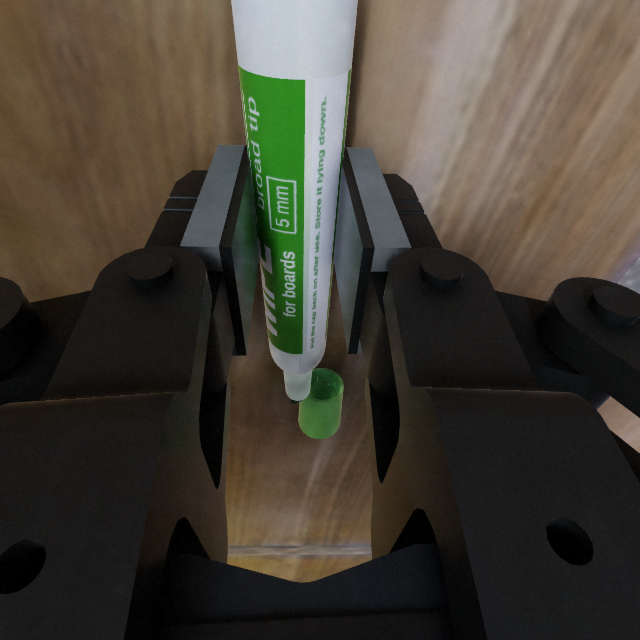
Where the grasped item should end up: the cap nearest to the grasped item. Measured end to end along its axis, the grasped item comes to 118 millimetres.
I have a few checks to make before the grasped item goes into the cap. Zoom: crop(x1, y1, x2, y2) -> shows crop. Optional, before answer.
crop(230, 310, 410, 490)
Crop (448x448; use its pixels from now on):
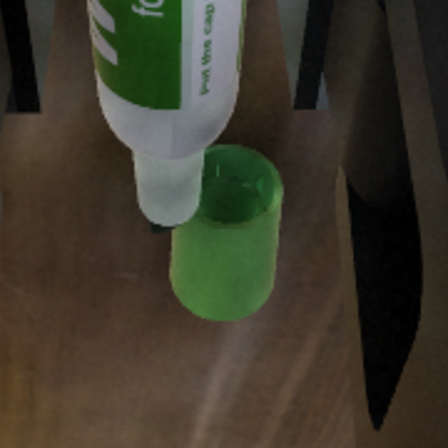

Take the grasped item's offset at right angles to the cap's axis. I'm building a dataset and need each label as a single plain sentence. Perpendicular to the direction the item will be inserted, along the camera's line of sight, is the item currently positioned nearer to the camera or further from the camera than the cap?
It is positioned nearer to the camera.

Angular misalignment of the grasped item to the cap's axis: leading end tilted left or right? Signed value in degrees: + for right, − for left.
0

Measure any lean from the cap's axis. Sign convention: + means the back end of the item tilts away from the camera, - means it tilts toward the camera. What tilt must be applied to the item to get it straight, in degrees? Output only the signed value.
+3

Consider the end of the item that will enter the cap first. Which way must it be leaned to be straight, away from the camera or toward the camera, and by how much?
Toward the camera, 3°

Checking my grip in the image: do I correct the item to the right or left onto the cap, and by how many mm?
Right, 9 mm

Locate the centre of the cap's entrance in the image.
[229, 185]

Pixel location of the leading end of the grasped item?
[162, 229]

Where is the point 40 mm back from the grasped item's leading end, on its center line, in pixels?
[159, 30]

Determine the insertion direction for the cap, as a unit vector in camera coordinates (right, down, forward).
[-0.04, 0.72, 0.69]

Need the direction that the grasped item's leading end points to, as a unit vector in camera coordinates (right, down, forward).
[-0.04, 0.69, 0.72]

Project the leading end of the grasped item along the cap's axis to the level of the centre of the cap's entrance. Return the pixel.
[162, 238]

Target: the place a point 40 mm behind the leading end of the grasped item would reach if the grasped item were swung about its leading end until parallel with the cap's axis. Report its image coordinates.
[163, 17]
